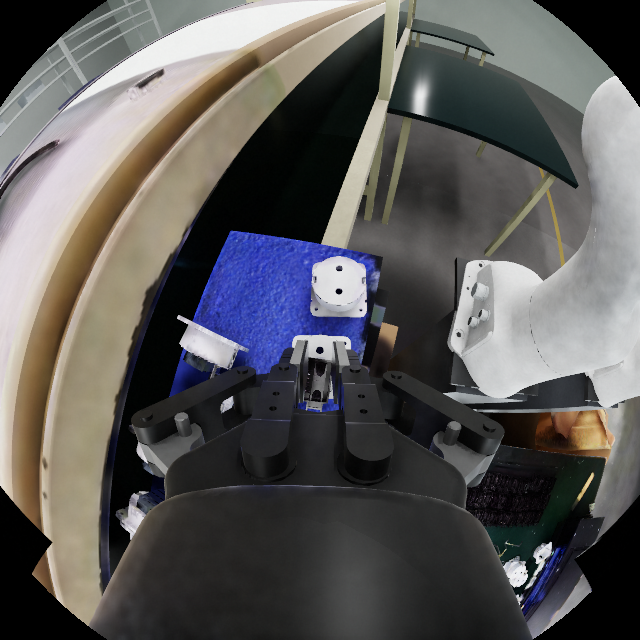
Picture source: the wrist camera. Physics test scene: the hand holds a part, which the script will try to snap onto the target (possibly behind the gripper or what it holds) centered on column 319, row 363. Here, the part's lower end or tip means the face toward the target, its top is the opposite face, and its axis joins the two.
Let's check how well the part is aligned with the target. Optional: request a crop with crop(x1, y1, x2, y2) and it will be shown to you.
crop(230, 320, 410, 500)
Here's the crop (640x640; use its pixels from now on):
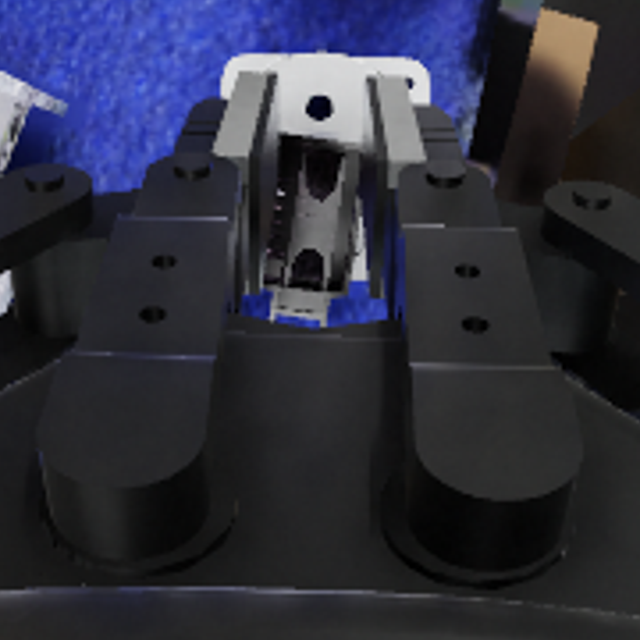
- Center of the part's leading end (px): (309, 219)
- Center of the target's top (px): (317, 156)
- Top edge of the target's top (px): (317, 51)
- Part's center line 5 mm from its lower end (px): (308, 226)
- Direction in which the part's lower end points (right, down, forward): [0.01, -0.03, 1.00]
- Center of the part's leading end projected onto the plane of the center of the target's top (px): (311, 221)
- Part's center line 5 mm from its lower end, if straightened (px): (307, 217)
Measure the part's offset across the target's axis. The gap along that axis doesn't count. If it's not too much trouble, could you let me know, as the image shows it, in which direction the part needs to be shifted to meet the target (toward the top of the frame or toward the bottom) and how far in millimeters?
Toward the top of the frame, 12.6 mm
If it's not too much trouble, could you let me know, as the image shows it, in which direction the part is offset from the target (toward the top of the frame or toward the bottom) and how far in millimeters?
Toward the bottom of the frame, 12.6 mm
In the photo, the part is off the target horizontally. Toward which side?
The left side
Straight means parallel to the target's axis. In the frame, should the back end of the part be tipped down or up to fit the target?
up
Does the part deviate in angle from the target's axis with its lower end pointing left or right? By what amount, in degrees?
2 degrees left
